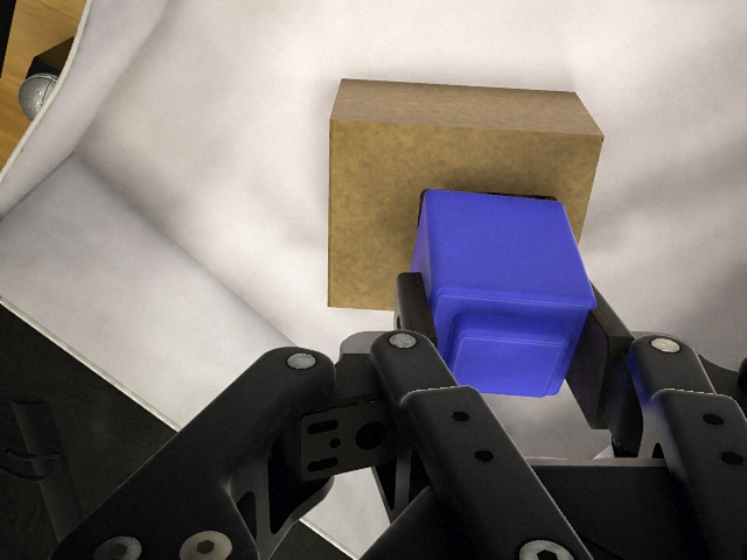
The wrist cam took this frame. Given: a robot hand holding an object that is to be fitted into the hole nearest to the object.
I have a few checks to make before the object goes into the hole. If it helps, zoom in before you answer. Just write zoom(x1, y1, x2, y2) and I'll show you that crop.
zoom(290, 30, 670, 410)
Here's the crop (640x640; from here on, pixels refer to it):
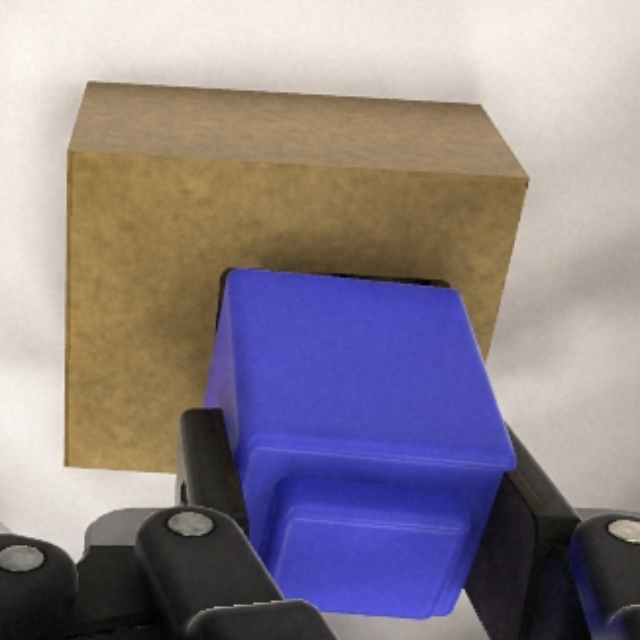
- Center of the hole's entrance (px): (323, 363)
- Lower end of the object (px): (323, 356)
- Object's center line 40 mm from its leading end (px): (355, 540)
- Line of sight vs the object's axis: 38°
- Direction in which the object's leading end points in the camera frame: [0.01, -0.66, 0.76]
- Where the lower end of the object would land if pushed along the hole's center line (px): (321, 341)
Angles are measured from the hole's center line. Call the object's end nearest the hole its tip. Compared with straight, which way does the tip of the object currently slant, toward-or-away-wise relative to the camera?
Toward the camera
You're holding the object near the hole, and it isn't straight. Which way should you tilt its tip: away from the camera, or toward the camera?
away
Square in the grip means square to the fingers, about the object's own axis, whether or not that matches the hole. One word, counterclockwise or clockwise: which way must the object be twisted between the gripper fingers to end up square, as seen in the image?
counterclockwise
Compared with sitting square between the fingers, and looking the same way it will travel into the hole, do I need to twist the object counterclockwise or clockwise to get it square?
counterclockwise
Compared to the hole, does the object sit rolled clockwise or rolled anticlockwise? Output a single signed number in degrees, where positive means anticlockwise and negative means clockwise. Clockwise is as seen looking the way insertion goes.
-4
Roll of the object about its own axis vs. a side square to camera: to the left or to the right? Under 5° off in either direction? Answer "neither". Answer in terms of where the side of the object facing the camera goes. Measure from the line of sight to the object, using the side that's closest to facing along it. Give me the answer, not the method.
Right
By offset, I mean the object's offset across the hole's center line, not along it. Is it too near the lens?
Yes
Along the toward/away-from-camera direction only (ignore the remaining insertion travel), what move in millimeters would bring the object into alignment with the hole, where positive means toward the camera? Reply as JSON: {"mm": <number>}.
{"mm": -4}
